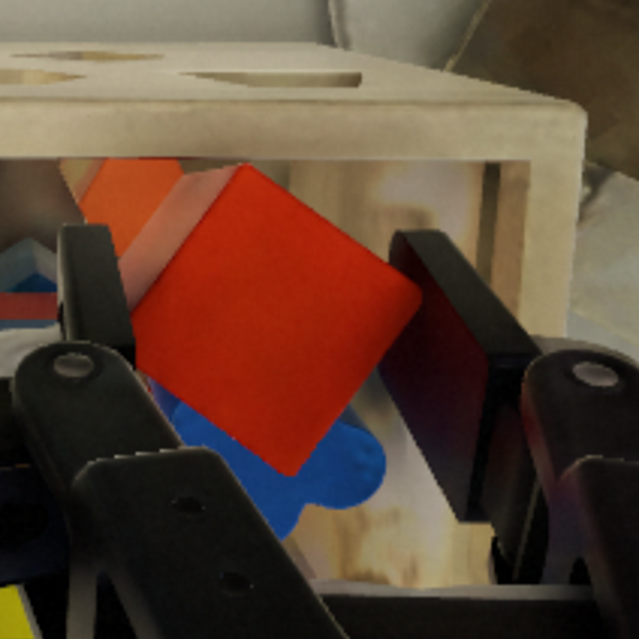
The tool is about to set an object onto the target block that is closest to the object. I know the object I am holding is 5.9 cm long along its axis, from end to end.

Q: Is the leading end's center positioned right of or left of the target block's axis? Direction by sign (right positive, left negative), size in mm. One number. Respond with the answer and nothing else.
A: 0.9

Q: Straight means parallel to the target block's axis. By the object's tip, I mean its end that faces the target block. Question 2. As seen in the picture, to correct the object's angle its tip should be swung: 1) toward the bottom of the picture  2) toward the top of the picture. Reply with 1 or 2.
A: 2

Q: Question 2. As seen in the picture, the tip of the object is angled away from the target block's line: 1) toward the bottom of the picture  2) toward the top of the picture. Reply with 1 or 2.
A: 1

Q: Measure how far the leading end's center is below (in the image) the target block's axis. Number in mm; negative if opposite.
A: 1.2

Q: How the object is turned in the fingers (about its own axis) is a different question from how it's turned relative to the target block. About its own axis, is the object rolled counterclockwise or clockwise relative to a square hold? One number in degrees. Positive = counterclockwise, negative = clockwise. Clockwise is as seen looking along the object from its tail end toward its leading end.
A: -35
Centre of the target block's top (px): (140, 205)
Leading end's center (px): (201, 288)
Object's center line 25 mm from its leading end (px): (227, 299)

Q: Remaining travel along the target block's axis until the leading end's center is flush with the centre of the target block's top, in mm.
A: Unclear from nearly end-on: about 43 to 72 mm. A look from the side would help.
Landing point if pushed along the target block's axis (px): (144, 210)
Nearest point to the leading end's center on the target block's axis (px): (196, 281)
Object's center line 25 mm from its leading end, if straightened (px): (234, 331)
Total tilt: 12°
